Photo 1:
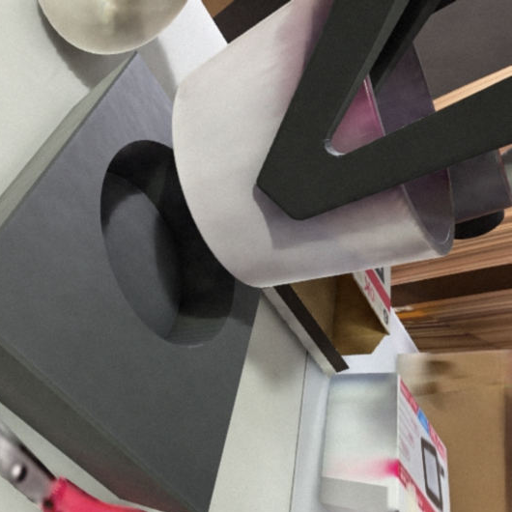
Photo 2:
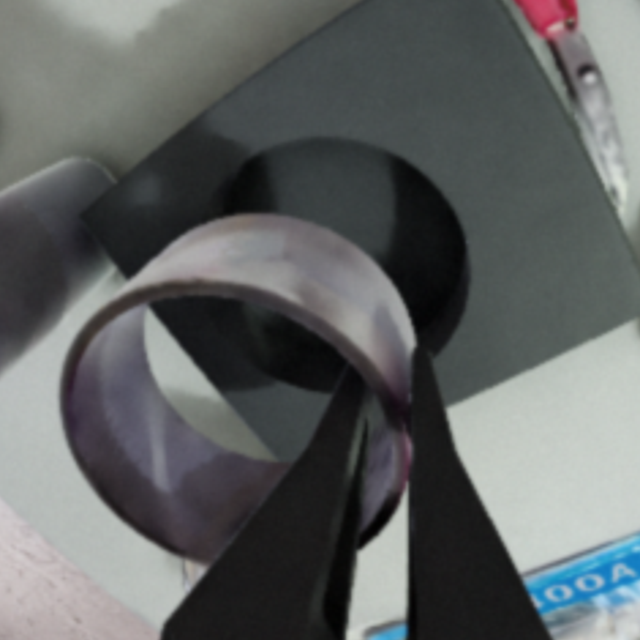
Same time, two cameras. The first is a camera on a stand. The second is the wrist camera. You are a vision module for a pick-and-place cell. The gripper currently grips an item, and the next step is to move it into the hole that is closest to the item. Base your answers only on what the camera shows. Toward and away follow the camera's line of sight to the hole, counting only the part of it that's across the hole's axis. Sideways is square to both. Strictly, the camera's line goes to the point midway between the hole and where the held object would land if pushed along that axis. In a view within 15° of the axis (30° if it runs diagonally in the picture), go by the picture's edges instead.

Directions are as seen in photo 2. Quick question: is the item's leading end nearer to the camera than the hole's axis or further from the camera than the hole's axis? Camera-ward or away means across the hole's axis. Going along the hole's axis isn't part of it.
Further

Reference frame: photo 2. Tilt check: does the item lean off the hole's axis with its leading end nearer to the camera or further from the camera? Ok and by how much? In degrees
Further, 1.7°

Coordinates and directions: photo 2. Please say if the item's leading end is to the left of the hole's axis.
Yes
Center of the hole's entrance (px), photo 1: (176, 241)
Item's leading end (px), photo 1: (240, 177)
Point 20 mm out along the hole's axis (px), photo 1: (229, 222)
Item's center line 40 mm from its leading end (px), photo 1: (394, 114)
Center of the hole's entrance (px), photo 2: (328, 276)
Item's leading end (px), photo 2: (268, 355)
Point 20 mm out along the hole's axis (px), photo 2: (316, 306)
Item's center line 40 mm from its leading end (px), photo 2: (227, 444)
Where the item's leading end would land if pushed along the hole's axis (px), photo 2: (286, 317)
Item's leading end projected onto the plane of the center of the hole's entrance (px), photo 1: (183, 202)
